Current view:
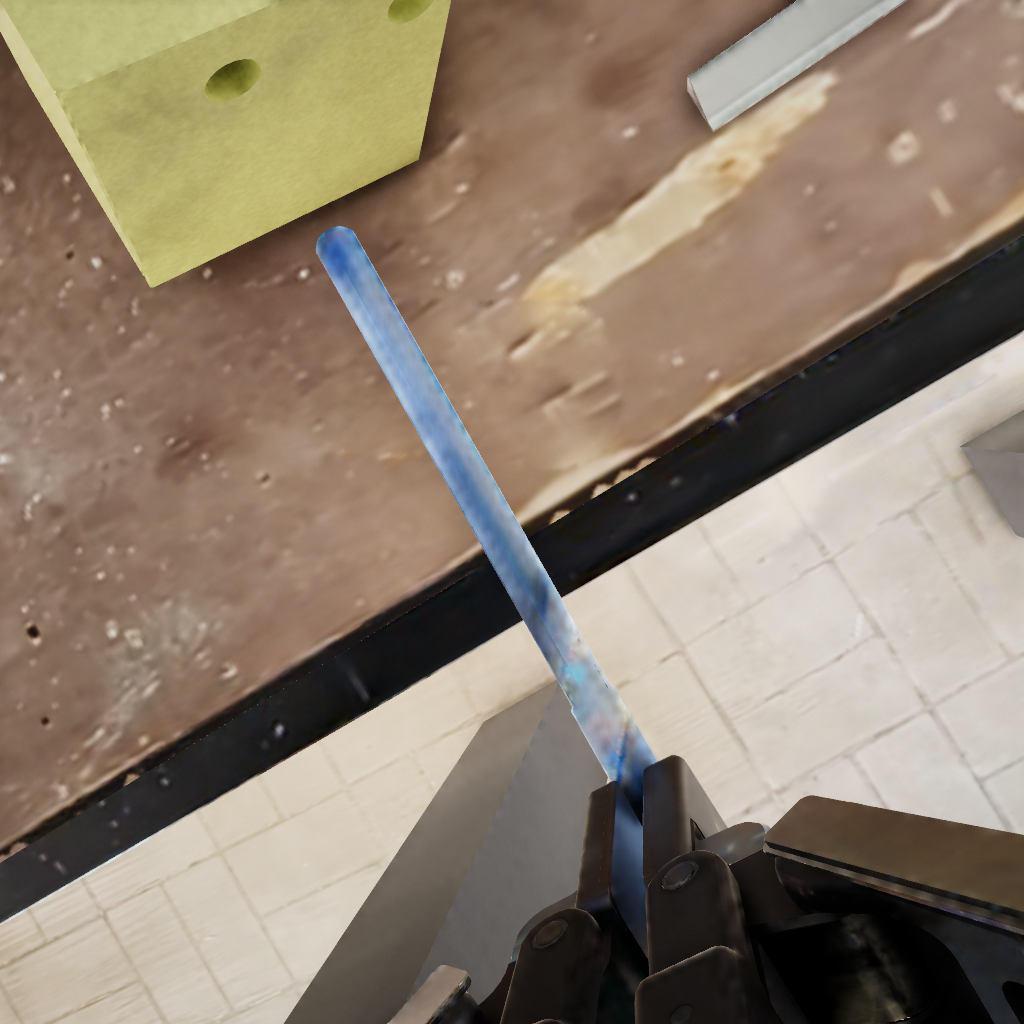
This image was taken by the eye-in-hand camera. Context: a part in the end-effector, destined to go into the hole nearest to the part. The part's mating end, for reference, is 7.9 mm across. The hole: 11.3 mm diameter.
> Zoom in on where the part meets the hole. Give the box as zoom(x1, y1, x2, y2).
zoom(90, 0, 550, 460)
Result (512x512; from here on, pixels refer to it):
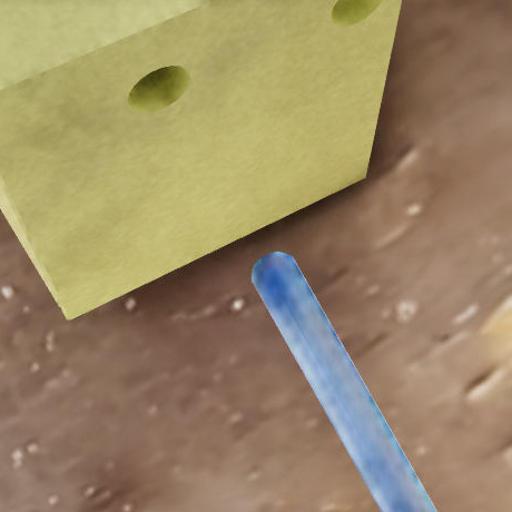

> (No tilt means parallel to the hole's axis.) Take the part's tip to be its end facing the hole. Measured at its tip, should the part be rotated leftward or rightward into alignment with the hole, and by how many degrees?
Leftward, 2°

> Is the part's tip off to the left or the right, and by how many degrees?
The right, 2°

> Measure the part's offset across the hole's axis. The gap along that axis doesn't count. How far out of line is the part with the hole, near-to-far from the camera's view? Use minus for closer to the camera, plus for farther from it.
+4 mm

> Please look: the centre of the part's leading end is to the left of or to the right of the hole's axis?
Right

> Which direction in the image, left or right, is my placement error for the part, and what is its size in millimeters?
Right, 1 mm

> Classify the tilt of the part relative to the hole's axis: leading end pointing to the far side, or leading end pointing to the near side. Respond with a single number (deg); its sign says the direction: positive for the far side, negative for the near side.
3

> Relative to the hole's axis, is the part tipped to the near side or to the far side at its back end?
Near side
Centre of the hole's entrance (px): (159, 90)
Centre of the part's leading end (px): (268, 262)
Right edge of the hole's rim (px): (189, 72)
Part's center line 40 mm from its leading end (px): (384, 468)
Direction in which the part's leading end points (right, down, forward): [-0.49, -0.87, 0.06]
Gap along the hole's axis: 32 mm
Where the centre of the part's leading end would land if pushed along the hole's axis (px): (169, 97)
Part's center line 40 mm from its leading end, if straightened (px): (391, 466)
